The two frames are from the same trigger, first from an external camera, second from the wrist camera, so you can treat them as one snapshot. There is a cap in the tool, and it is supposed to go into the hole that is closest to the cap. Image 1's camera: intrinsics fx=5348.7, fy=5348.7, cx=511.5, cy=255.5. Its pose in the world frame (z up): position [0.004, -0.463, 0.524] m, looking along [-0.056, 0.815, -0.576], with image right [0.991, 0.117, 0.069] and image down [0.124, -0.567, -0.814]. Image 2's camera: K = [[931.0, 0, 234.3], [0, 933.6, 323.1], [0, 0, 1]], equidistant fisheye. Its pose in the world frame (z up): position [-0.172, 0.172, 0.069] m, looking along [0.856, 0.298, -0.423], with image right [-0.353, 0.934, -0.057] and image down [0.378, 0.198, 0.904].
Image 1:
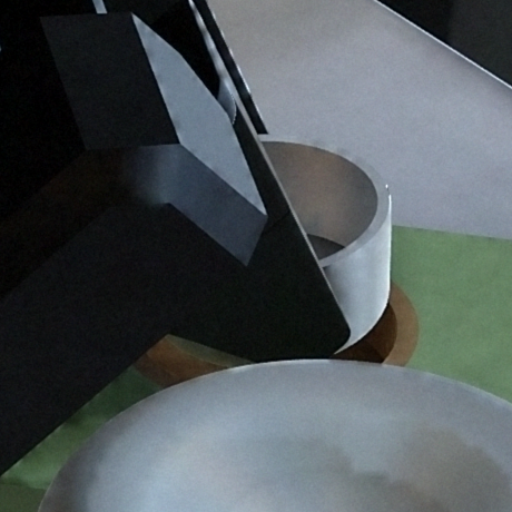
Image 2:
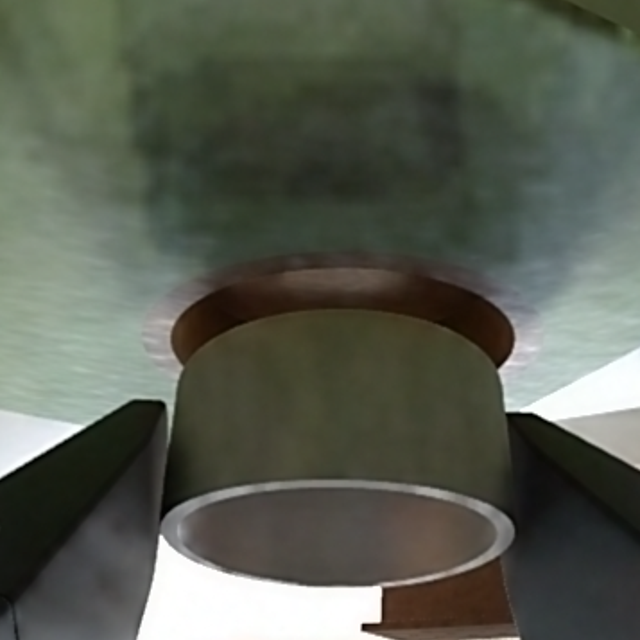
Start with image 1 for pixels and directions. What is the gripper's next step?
Tilt the cap's back end 5 degrees right, pivoting on its leading end. Then push it straight in.
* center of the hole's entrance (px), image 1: [265, 322]
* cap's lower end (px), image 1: [267, 302]
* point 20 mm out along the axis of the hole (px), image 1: [270, 218]
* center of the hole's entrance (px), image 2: [343, 353]
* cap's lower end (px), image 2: [340, 385]
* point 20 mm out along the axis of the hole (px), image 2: [340, 518]
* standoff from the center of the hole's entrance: 4.0 mm
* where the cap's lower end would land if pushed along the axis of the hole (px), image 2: [341, 353]
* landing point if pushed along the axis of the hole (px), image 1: [266, 323]
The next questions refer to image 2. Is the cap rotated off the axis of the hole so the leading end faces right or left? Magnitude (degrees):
0 degrees
